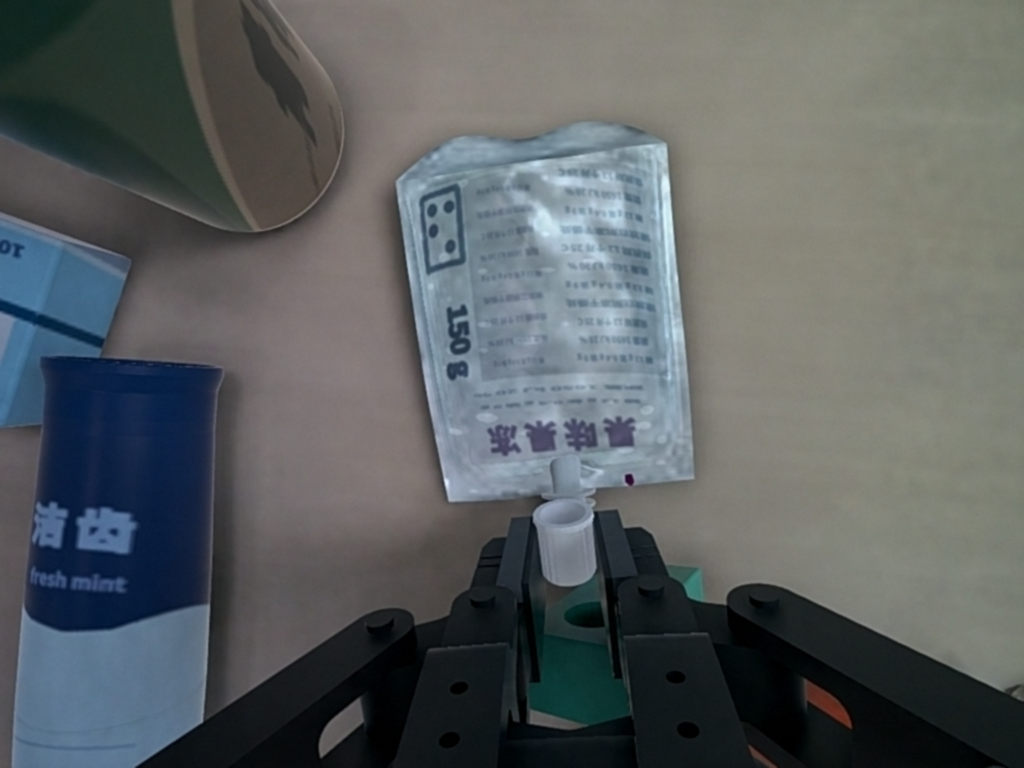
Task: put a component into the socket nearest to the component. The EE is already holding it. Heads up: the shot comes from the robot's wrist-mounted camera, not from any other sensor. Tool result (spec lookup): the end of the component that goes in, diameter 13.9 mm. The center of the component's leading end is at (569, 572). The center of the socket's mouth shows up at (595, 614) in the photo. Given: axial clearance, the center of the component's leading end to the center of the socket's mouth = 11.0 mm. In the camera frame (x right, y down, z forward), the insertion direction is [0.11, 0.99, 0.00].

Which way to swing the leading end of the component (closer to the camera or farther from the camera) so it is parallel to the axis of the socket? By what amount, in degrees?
15° closer

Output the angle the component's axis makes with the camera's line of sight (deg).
57

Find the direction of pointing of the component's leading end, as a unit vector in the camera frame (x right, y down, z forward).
[0.12, 0.96, 0.25]

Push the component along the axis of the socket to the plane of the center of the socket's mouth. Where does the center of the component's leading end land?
(574, 615)

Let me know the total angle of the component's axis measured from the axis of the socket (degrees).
15
